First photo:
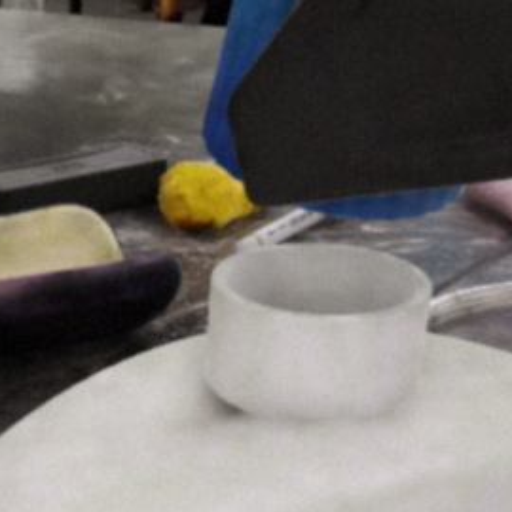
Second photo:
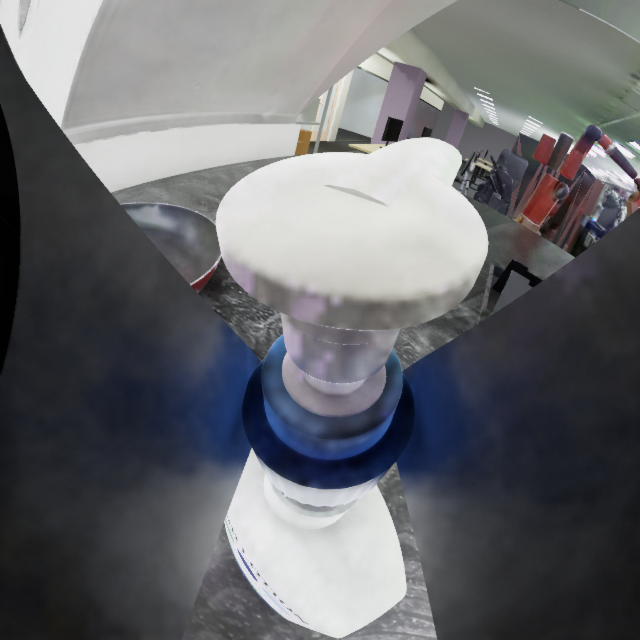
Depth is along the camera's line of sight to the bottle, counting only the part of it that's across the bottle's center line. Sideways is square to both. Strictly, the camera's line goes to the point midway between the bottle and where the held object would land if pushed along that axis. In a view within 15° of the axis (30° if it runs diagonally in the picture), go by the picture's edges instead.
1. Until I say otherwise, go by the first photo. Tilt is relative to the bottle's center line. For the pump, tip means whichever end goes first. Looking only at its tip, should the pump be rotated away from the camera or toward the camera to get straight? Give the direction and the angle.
Toward the camera, 10°
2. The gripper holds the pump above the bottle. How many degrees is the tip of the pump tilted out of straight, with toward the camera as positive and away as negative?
-10°
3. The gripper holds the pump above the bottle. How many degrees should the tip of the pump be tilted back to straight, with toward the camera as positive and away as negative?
+10°
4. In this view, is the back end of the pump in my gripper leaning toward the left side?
No
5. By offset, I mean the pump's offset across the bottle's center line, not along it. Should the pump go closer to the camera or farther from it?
Farther
